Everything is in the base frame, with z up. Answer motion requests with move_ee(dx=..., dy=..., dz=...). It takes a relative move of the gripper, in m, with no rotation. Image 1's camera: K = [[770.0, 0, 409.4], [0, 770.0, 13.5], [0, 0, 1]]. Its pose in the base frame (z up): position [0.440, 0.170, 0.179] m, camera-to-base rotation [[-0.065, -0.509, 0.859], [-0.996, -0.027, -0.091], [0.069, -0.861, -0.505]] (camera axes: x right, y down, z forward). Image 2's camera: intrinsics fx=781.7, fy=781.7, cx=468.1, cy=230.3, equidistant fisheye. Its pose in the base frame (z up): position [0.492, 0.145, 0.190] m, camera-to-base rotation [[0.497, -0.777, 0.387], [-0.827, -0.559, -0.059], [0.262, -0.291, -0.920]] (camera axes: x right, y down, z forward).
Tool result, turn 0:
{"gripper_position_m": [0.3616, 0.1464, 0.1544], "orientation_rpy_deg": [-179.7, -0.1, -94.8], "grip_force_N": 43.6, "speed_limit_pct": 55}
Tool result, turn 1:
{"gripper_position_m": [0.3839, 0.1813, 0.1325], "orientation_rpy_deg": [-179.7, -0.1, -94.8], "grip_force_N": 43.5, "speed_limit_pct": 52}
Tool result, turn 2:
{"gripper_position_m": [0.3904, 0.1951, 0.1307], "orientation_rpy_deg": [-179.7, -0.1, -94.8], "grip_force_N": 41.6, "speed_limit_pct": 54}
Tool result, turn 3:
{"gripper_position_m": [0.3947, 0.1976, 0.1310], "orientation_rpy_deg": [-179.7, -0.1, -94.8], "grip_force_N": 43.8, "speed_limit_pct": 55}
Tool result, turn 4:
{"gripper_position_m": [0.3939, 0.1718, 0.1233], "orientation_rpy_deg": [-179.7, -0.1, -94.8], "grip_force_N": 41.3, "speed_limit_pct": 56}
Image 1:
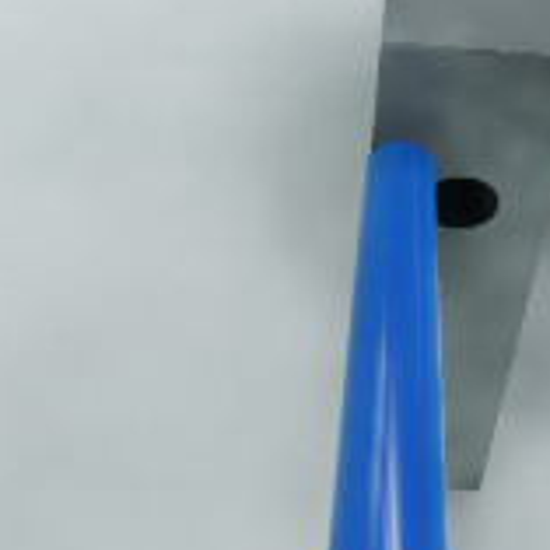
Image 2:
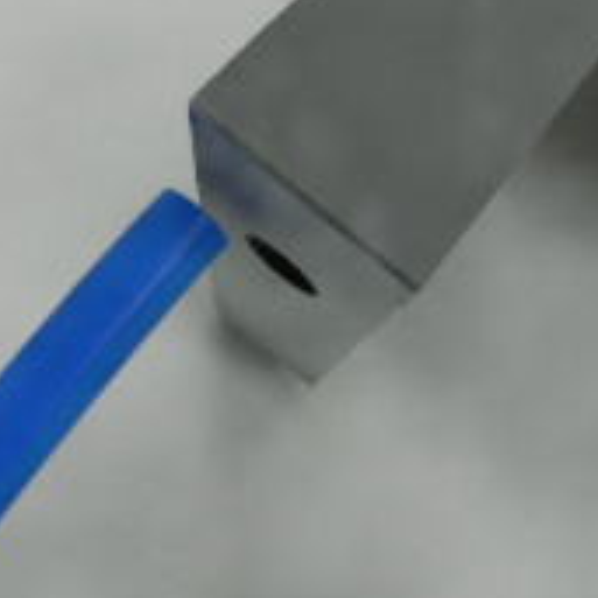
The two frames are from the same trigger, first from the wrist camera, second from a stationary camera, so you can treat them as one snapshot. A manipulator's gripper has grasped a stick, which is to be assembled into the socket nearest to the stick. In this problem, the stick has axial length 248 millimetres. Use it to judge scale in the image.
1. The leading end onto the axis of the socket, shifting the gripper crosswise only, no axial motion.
move_ee(dx=-0.0006, dy=-0.0080, dz=-0.0082)
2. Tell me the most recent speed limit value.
56%
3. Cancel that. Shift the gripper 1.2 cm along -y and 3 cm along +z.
move_ee(dx=0.0000, dy=-0.0120, dz=0.0300)
